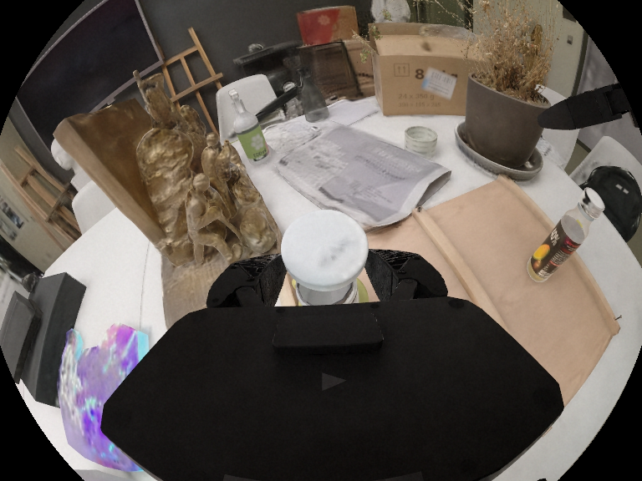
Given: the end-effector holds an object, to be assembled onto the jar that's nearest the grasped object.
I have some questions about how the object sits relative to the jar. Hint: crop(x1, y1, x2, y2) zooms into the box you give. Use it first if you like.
crop(240, 170, 420, 350)
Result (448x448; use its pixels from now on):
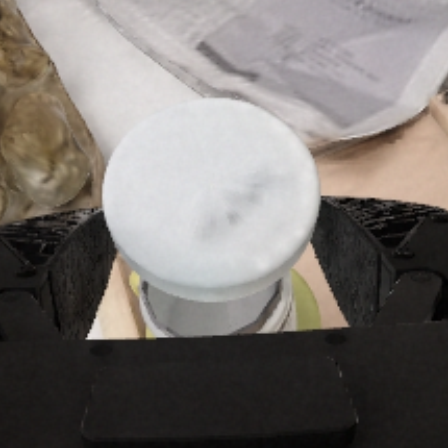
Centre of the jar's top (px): (208, 273)
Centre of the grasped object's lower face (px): (211, 201)
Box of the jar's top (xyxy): [138, 212, 281, 342]
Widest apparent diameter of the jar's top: 147 px
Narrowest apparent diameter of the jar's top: 128 px
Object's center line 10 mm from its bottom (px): (211, 183)
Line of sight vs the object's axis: 28 deg
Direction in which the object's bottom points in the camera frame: [0.04, 0.51, 0.86]
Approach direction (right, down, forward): [0.19, 0.58, 0.79]
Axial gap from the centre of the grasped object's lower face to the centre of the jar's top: 49.8 mm
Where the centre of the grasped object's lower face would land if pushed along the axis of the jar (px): (236, 277)
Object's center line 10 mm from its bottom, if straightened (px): (205, 181)
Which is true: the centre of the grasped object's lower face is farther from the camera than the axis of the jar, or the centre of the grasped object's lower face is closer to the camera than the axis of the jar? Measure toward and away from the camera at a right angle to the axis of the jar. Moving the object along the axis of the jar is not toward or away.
Closer
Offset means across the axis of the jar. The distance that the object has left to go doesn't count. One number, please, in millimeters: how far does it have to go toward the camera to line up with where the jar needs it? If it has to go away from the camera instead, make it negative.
-5.2 mm
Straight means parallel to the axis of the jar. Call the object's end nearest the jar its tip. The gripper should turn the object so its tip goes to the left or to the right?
So the tip goes to the right.
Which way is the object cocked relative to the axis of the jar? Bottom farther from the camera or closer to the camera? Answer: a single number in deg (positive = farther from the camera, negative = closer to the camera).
7
